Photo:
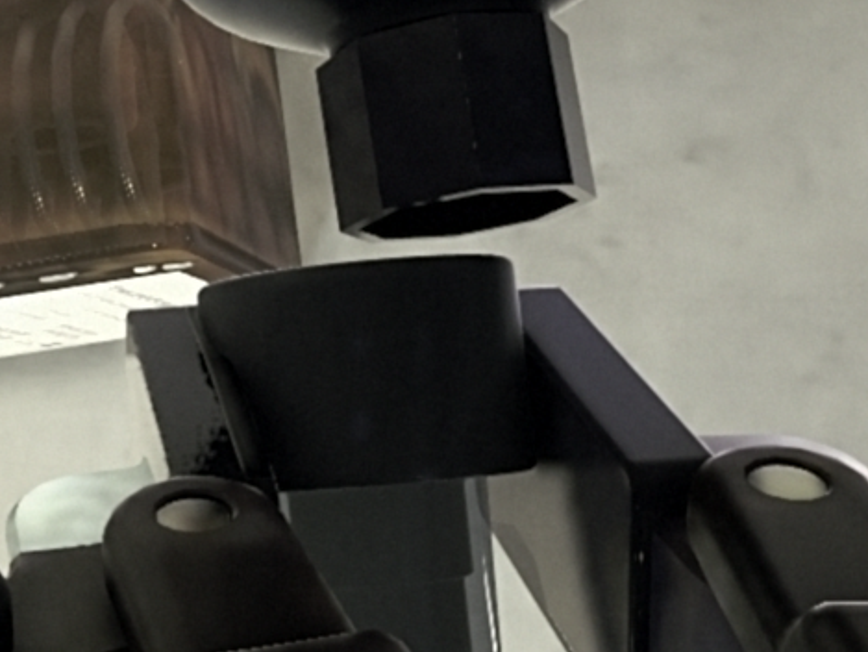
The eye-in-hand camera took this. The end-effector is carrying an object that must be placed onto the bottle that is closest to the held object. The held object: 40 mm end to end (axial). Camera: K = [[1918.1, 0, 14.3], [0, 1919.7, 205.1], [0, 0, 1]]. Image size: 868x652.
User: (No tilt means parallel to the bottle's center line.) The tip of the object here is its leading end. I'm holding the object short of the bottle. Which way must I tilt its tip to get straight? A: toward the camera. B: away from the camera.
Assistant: B
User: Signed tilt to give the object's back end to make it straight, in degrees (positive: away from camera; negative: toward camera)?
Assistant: -4.3°
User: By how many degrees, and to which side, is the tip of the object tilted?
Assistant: 2.5° to the right
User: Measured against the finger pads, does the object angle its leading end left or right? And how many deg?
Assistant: left, 0.8°
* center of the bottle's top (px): (466, 215)
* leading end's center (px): (352, 273)
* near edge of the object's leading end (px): (344, 260)
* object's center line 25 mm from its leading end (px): (385, 579)
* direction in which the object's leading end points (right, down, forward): [-0.08, -0.99, 0.13]
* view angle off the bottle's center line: 79.8°
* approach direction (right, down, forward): [-0.11, -0.97, 0.21]
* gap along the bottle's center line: 3 mm
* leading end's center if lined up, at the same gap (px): (472, 255)
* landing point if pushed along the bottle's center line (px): (346, 234)
